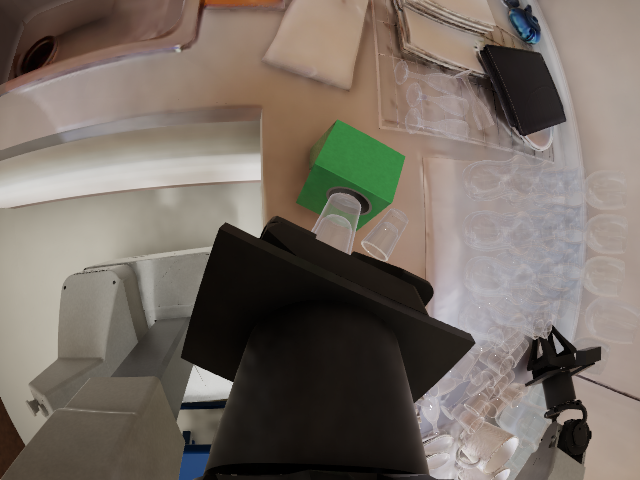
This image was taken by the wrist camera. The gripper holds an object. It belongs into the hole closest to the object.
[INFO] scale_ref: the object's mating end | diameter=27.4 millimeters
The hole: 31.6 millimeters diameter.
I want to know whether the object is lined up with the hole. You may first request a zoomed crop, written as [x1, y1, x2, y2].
[290, 160, 390, 260]
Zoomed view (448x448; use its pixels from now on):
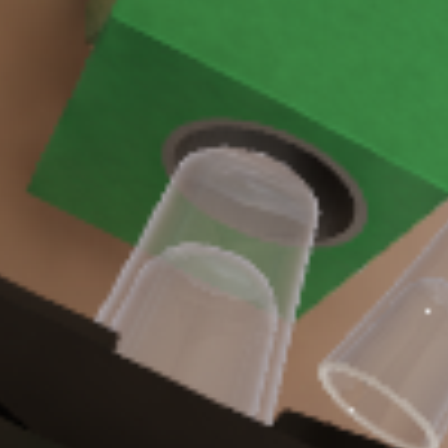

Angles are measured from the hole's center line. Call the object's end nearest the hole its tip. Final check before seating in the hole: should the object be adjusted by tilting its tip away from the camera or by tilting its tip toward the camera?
It should be adjusted by tilting its tip 4° toward the camera.

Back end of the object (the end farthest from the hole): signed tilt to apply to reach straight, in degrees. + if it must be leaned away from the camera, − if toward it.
4°

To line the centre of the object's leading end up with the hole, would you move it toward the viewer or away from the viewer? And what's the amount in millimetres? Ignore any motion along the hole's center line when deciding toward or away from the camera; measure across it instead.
0.5 mm away

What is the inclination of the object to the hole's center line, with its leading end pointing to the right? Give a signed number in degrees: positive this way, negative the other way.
-1

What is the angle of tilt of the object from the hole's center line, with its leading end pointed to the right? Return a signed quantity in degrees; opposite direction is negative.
-1

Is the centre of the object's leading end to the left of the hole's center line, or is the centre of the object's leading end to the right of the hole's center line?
Left

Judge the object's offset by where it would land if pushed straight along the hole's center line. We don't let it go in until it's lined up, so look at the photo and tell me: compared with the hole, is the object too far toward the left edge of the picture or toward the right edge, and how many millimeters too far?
Toward the left edge, 2.0 mm
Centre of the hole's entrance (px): (263, 186)
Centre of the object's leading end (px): (248, 191)
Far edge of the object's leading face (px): (234, 229)
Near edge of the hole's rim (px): (282, 138)
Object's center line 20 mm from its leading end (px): (211, 291)
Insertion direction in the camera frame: [0.36, -0.86, 0.36]
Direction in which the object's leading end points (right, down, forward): [0.34, -0.84, 0.43]
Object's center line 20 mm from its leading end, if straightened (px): (207, 294)
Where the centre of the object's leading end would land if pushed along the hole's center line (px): (252, 181)
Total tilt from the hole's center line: 4 deg
